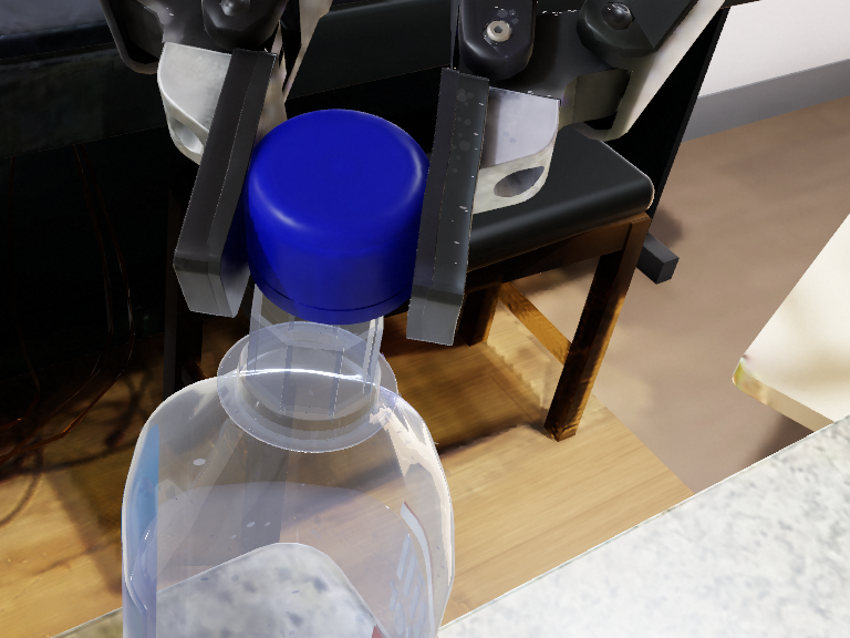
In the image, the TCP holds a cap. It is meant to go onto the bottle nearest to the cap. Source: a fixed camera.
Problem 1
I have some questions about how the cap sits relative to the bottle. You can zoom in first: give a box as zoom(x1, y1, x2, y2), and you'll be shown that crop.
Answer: zoom(90, 70, 490, 470)
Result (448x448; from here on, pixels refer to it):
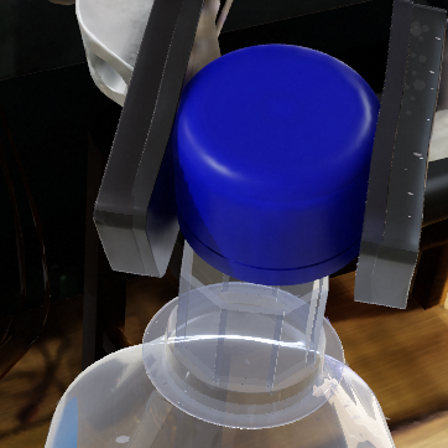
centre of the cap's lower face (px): (276, 206)
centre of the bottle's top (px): (256, 262)
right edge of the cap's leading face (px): (376, 216)
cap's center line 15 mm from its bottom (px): (279, 137)
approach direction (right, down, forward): [-0.16, 0.75, 0.64]
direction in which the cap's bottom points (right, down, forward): [-0.09, 0.59, 0.81]
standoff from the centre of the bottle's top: 12 mm
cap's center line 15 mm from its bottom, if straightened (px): (289, 121)
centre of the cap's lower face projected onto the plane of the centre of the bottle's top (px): (268, 266)
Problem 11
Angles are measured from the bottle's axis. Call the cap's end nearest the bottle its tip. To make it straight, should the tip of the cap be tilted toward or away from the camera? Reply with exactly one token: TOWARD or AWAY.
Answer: TOWARD
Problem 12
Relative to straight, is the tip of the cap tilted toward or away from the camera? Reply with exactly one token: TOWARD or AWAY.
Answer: AWAY
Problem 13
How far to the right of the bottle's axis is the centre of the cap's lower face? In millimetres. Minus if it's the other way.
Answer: 2
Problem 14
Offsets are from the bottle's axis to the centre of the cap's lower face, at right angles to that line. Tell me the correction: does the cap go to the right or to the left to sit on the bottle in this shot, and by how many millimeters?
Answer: To the left, 2 millimeters
